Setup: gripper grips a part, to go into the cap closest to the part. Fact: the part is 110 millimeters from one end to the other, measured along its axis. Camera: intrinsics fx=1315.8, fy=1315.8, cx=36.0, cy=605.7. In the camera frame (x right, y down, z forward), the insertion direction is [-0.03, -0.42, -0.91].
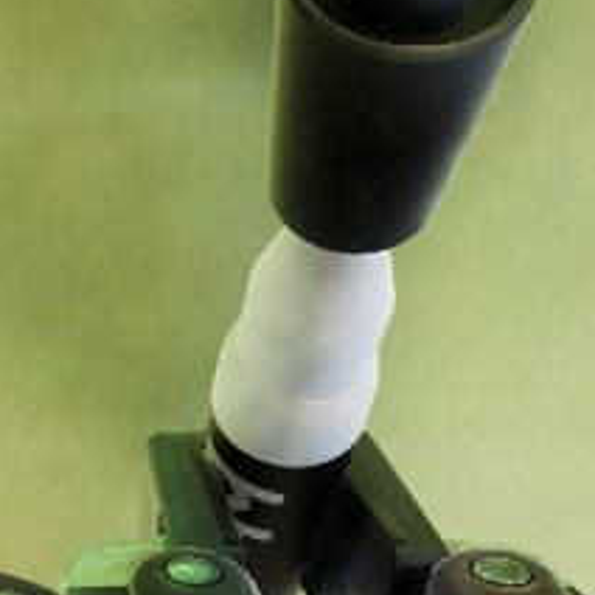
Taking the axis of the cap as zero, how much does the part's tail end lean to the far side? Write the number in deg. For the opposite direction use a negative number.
-3.8

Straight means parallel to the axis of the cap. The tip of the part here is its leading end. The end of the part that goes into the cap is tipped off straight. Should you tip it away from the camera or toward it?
toward

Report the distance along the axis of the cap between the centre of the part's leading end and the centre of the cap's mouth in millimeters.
3.7 mm

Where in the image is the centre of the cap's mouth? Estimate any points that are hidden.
(351, 187)

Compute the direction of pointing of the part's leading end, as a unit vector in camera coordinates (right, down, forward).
[0.01, -0.47, -0.88]

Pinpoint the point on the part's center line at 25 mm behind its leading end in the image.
(293, 383)

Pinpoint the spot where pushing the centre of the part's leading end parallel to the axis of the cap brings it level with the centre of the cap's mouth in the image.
(350, 188)

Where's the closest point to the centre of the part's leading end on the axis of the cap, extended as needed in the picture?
(344, 215)

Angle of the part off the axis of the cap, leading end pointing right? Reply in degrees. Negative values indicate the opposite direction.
1.4

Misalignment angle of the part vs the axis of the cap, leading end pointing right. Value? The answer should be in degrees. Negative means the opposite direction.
1.4

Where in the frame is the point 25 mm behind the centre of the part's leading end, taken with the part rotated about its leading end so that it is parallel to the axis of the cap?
(302, 372)
